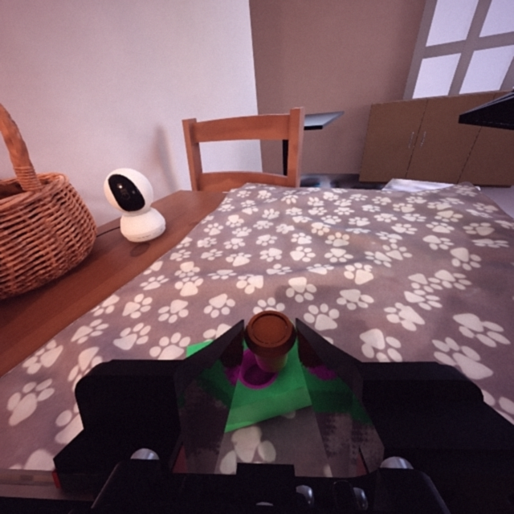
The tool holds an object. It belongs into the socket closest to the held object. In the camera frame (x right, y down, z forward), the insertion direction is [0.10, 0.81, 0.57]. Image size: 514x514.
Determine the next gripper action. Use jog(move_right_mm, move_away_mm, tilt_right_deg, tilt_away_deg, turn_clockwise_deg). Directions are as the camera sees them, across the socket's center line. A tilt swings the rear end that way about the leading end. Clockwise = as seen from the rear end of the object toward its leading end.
jog(-9.8, -1.9, -1, -1, 0)

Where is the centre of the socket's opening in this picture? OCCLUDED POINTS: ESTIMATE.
[257, 365]

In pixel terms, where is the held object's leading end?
[271, 358]

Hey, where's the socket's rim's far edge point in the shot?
[255, 348]

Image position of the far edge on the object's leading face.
[269, 345]

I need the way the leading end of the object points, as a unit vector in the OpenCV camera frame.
[0.08, 0.83, 0.55]

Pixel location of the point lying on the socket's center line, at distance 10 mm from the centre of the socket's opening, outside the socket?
[256, 357]

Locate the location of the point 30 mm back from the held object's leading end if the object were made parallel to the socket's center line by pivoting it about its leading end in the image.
[268, 330]

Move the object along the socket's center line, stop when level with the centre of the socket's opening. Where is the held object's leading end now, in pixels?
[271, 360]
